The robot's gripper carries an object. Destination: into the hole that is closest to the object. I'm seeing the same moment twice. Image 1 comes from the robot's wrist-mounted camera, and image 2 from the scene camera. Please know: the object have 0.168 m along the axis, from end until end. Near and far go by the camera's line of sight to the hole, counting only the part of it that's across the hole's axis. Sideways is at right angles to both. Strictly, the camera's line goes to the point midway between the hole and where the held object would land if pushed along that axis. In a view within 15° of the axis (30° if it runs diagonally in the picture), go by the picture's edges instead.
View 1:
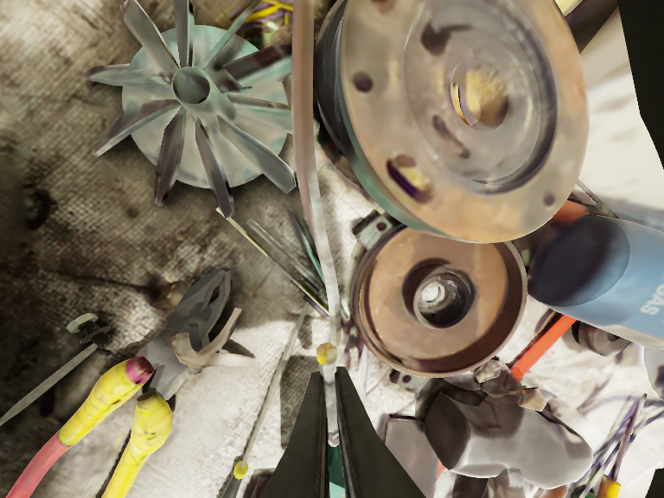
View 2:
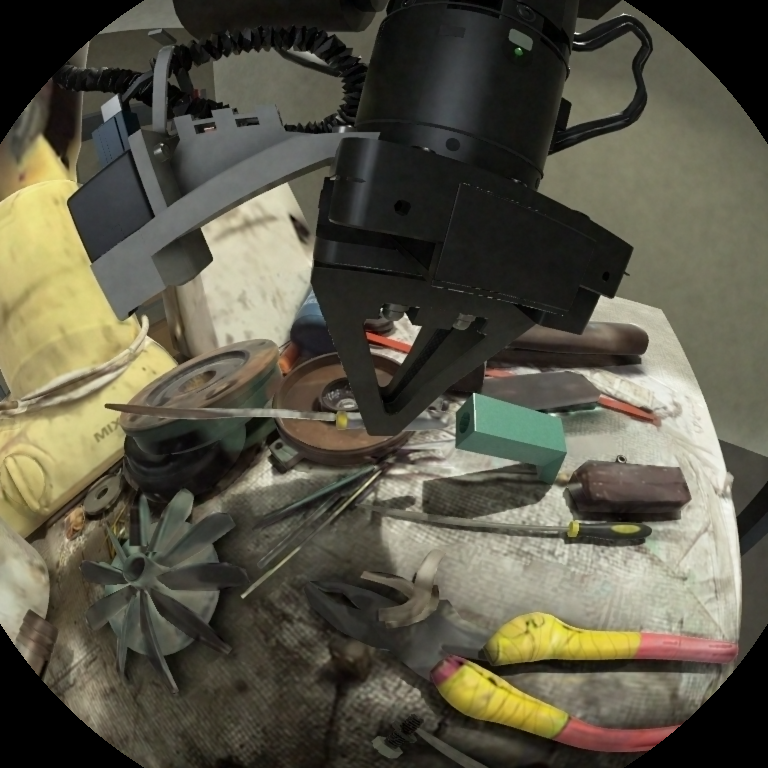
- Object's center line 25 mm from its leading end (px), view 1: [331, 404]
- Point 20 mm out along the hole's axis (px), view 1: [334, 428]
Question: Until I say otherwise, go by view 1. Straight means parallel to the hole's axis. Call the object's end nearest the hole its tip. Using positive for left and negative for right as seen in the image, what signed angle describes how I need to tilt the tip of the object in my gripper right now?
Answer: 14°
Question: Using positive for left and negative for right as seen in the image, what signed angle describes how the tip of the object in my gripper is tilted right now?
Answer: -14°
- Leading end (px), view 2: [454, 419]
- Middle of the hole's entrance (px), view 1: [326, 451]
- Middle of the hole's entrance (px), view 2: [464, 422]
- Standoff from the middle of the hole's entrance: 4 mm
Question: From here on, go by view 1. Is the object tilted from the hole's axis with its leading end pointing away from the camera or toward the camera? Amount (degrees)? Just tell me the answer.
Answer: 1° toward
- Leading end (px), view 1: [334, 441]
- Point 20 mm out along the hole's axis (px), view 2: [424, 412]
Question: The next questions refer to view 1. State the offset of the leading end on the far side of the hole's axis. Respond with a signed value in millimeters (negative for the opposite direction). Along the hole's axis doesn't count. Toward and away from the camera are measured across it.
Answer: 3
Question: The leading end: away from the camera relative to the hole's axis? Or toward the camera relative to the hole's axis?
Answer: Away
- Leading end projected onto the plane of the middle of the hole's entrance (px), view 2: [461, 421]
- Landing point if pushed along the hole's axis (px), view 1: [332, 445]
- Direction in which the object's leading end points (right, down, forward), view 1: [0.06, 0.94, 0.34]
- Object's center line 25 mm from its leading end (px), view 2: [404, 419]
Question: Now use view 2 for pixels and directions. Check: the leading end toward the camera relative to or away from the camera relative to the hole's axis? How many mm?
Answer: 4 mm away
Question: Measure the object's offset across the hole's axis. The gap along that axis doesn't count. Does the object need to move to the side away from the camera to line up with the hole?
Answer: No
